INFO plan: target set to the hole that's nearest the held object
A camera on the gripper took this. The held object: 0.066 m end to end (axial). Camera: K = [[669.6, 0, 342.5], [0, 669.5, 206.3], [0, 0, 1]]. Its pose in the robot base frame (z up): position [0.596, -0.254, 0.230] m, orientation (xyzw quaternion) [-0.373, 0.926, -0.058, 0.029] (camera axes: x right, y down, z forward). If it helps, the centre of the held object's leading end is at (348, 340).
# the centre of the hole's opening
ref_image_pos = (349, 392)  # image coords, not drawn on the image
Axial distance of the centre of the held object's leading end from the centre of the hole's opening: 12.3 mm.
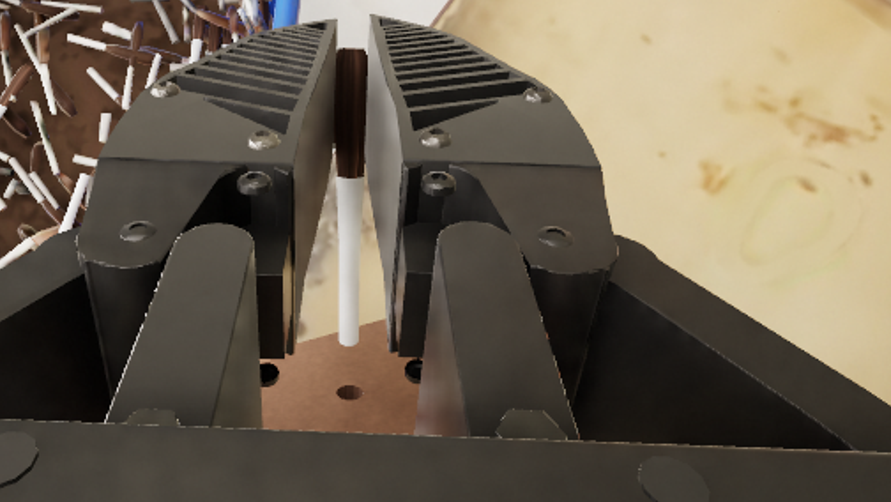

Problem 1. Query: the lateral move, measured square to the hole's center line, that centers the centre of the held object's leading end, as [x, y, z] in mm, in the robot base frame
[-1.0, 0.5, 2.1]
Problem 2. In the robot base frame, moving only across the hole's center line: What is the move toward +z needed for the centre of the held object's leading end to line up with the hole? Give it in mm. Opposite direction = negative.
2.1
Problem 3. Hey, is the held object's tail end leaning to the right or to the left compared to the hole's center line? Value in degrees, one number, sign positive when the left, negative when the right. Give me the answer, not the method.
0
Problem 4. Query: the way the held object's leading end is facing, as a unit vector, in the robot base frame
[-0.60, 0.64, -0.49]
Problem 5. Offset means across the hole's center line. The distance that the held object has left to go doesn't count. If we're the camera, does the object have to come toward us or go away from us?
toward us
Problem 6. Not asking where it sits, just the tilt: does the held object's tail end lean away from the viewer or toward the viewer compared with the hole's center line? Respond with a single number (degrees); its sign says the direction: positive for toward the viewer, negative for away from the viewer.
2
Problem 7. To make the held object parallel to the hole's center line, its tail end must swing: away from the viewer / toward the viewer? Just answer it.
Away
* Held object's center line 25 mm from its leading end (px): (349, 241)
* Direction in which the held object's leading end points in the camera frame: [0.00, 0.93, 0.37]
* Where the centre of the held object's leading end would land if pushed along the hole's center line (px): (348, 386)
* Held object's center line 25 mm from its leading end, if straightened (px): (349, 239)
